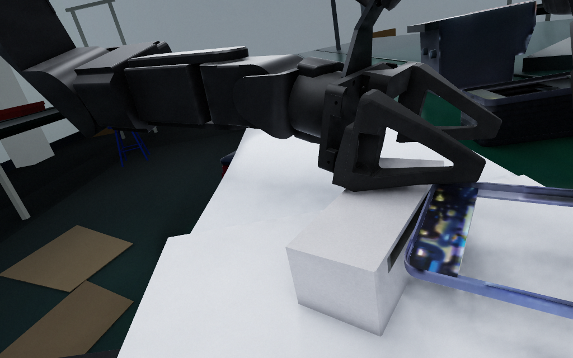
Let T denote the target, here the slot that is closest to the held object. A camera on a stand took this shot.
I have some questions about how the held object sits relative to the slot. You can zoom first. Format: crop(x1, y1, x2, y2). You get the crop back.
crop(303, 80, 573, 350)
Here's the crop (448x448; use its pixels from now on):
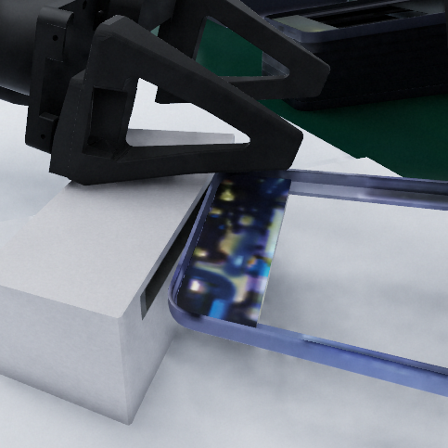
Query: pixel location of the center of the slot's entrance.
(184, 236)
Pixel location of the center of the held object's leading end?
(193, 233)
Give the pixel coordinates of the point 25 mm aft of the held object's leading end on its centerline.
(273, 245)
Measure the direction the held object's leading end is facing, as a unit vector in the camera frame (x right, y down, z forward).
[-0.80, -0.09, 0.59]
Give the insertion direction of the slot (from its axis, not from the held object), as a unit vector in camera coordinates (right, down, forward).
[-0.79, -0.09, 0.61]
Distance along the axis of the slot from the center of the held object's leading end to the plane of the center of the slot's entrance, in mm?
3.0 mm
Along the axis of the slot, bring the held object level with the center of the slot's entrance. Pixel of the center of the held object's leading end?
(184, 231)
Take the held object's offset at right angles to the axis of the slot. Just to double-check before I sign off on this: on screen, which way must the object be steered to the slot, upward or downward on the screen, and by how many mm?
Downward, 1.6 mm
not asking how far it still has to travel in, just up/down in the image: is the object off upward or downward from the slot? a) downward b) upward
b
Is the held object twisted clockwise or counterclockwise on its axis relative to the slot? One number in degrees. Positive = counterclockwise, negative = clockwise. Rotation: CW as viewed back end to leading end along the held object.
+11
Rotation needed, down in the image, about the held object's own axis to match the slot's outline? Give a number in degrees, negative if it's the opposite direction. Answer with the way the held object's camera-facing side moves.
-11
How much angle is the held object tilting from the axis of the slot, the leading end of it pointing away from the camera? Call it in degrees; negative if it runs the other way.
-1
